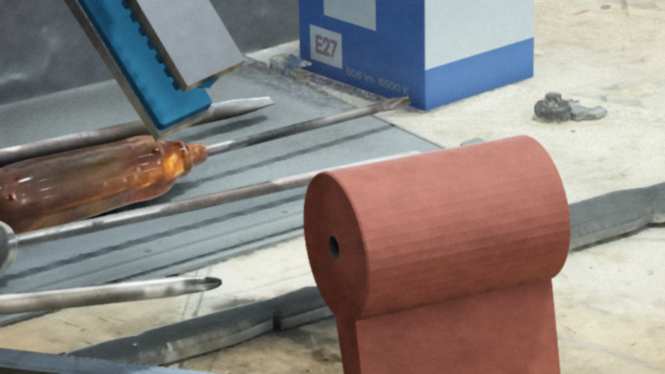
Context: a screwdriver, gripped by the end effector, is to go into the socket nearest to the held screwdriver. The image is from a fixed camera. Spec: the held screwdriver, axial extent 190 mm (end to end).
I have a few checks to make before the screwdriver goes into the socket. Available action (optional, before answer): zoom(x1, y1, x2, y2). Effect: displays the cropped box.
zoom(100, 54, 420, 374)
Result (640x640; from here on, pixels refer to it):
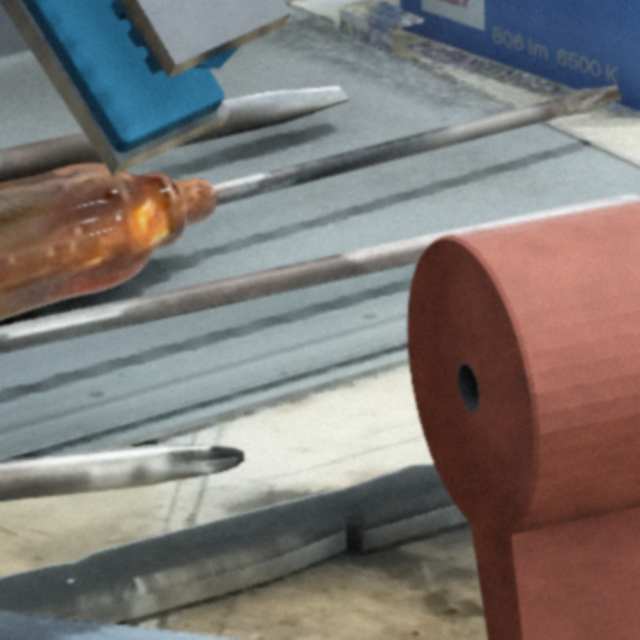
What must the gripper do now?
Tilt the screwdriver's back end 5° toward the bottom of the picture, pivoting on its leading end. Move the screwdriver 2.9 mm toward the top of the picture and 1.3 mm away from the viewer. Then push it straight in.
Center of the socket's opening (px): (468,387)
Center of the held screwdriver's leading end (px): (244,455)
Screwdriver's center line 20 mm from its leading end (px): (96,470)
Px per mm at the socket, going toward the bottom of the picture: 7.6
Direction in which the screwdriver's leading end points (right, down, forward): [0.92, -0.08, 0.40]
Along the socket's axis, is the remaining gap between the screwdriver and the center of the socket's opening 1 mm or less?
No
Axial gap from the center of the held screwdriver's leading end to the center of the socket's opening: 33.0 mm
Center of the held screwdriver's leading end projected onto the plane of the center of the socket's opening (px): (476,408)
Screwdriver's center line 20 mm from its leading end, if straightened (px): (98,485)
